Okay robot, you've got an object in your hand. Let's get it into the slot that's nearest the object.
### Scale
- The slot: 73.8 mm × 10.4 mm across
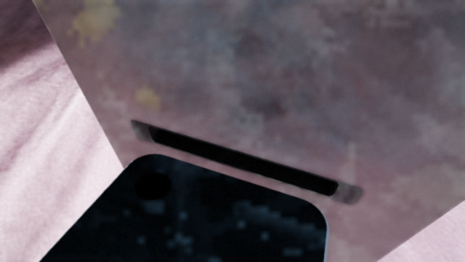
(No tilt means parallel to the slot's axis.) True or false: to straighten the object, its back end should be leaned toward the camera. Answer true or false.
false
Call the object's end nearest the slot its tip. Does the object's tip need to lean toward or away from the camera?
It needs to lean toward the camera.
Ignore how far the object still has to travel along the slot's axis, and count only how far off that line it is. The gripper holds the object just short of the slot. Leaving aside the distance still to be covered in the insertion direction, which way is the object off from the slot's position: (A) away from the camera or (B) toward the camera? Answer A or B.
A
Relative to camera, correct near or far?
Near
